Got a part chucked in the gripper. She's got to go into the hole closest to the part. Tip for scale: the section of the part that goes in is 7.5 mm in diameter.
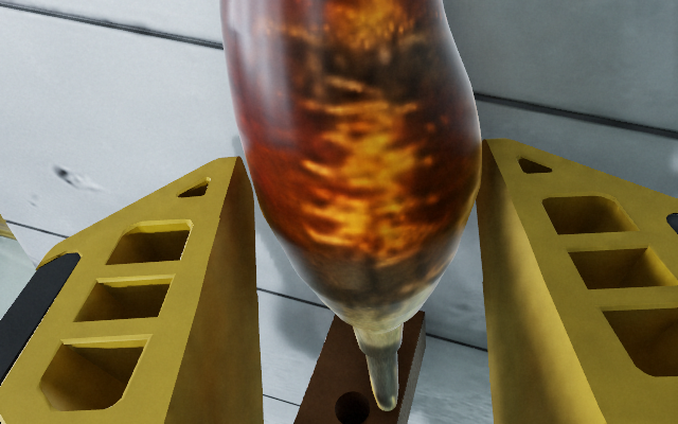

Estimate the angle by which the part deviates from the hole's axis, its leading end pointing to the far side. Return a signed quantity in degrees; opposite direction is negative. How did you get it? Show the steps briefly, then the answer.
If it were straight, the part would be seen about 24° from end-on
It's seen about 30° from end-on
Its rear end leans 30 - 24 = 6° to the far side, so its leading end points to the near side
So: -6
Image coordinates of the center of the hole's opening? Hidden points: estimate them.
(352, 408)
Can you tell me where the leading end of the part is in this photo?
(387, 403)
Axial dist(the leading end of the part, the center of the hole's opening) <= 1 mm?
yes
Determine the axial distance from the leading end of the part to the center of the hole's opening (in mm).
0.7
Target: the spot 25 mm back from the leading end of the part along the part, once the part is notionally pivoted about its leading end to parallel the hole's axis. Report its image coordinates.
(381, 359)
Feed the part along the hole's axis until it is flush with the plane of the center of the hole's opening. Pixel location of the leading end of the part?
(387, 404)
